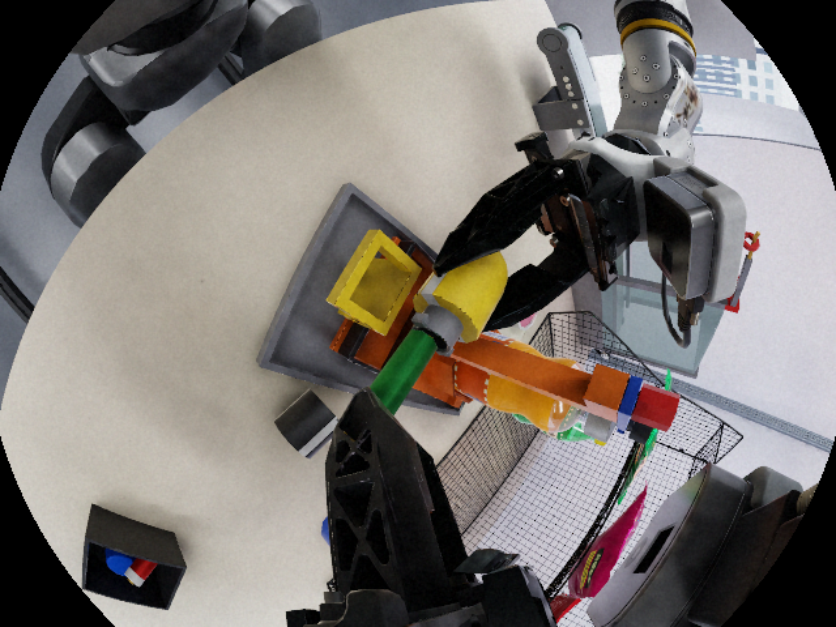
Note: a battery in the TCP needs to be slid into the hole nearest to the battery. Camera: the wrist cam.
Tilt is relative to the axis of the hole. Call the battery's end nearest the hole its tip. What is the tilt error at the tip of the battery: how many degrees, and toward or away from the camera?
7.9° away from the camera
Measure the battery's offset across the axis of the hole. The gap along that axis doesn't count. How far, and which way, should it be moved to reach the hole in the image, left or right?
3 mm right
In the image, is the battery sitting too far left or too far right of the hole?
Left
